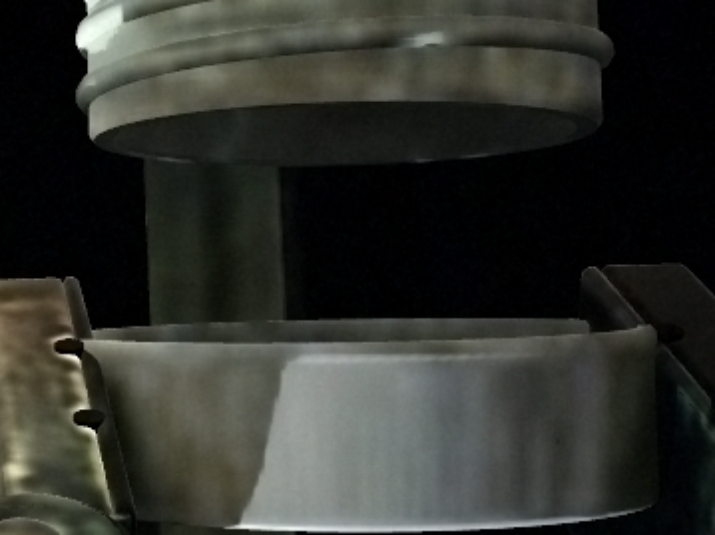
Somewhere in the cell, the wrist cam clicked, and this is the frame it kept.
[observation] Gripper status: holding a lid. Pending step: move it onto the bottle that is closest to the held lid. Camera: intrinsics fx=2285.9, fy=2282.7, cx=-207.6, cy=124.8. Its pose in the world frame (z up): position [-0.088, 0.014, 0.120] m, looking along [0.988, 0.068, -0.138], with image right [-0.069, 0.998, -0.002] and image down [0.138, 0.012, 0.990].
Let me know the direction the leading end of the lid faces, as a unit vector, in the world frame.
[-0.08, -0.03, -1.00]
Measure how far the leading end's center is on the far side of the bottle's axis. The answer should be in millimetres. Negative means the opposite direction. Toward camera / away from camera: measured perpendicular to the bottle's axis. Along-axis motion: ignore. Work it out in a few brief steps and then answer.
Leading end at (348,329), bottle at (340,137)
Gap along the axis ≈ 13.4 mm
Pushed straight on, it lands at (342,137)
Its miss has a component of 0.3 px farther from the camera
Scale that way ≈ 1.86 px/mm
Offset = 0.3 / 1.86 = 0.2 mm
Answer: 0.2
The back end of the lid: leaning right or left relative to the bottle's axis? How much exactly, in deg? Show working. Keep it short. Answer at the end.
Leading end at (348,329)
10 mm back along its center line: (353,475)
If it were straight, that would be at (352,476)
The difference has a component of 1.2 px right
At about 15.0 px/mm, that's 1.2 / 15.0 = 0.1 mm
Its back end leans asin(0.1 / 10) = 1° that way, so its leading end points left
Answer: 1 degree right
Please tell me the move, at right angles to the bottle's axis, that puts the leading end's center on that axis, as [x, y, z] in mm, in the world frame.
[-0.1, -0.2, 0.0]
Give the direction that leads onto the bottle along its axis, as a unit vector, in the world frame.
[0.00, 0.00, -1.00]
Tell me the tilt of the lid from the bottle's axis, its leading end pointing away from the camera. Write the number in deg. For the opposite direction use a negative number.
-5
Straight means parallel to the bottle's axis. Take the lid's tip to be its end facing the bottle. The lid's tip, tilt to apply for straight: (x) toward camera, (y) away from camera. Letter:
y
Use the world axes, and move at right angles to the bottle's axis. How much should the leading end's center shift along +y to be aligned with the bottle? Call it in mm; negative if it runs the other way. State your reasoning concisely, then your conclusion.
Move right ≈ -0.1 mm, along [-0.30, 0.95, 0.00]
Move farther from the camera ≈ -0.1 mm, along [0.95, 0.30, 0.00]
y: -0.1 × 0.95 + -0.1 × 0.3 = -0.1 mm
Answer: -0.1
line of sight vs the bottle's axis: 83 degrees
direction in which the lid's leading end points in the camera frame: [-0.03, -1.00, 0.05]
